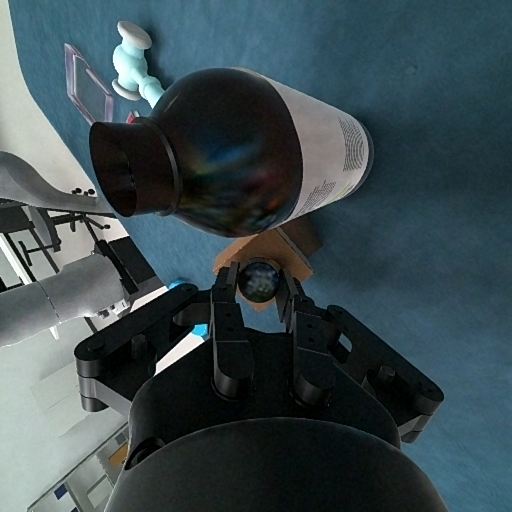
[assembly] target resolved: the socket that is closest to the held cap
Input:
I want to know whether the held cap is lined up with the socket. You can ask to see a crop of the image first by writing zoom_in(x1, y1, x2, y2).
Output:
zoom_in(190, 220, 290, 320)
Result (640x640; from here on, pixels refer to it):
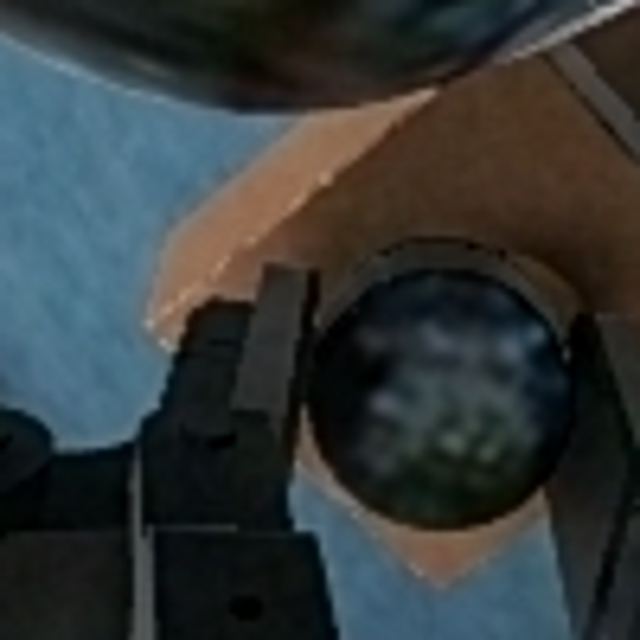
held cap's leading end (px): (435, 359)
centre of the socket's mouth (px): (466, 371)
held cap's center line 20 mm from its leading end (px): (442, 411)
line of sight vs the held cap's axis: 16°
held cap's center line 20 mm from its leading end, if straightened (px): (444, 455)
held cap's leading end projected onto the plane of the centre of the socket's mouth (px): (433, 335)
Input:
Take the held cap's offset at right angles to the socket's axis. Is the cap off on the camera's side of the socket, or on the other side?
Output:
the camera's side
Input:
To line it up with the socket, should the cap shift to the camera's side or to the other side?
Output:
the other side
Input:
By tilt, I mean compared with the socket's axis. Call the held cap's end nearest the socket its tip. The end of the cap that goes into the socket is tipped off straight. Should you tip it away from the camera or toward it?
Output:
toward
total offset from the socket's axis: 6.6 mm
